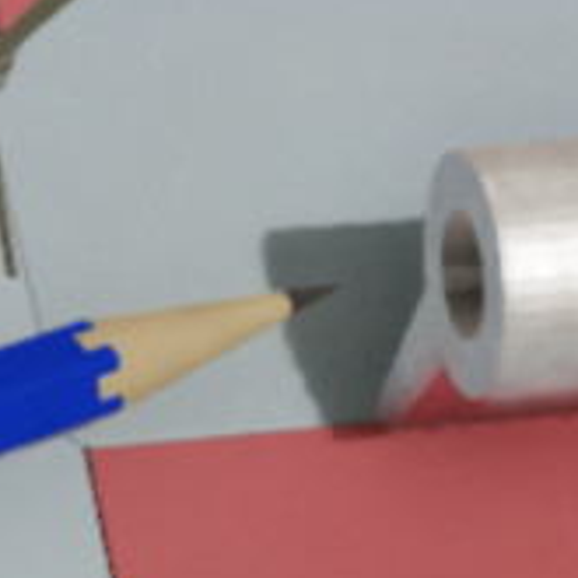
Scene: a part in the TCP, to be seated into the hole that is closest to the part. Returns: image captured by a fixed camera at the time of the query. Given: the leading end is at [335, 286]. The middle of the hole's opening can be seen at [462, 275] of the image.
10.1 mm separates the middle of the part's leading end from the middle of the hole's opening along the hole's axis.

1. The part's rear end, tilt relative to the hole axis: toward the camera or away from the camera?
toward
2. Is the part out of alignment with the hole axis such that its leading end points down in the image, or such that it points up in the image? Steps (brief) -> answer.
Leading end at [335, 286]
20 mm back along its center line: [89, 372]
If it were straight, that would be at [33, 313]
The difference has a component of 62.0 px down in the image
At about 16.06 px/mm, that's 62.0 / 16.06 = 3.9 mm
Its rear end leans asin(3.9 / 20) = 11° that way, so its leading end points up in the image
Answer: up
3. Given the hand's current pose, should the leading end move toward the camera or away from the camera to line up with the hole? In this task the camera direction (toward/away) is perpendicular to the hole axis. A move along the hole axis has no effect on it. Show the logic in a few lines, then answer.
Leading end at [335, 286], hole at [462, 275]
Gap along the axis ≈ 10.1 mm
Pushed straight in, it lands at [483, 273]
Its miss has a component of 21.3 px toward the camera
Scale that way ≈ 4.71 px/mm
Offset = 21.3 / 4.71 = 4.5 mm
Answer: away
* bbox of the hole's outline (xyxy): [441, 209, 484, 340]
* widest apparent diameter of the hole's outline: 132 px
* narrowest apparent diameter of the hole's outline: 41 px
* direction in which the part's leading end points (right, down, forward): [0.78, -0.25, 0.58]
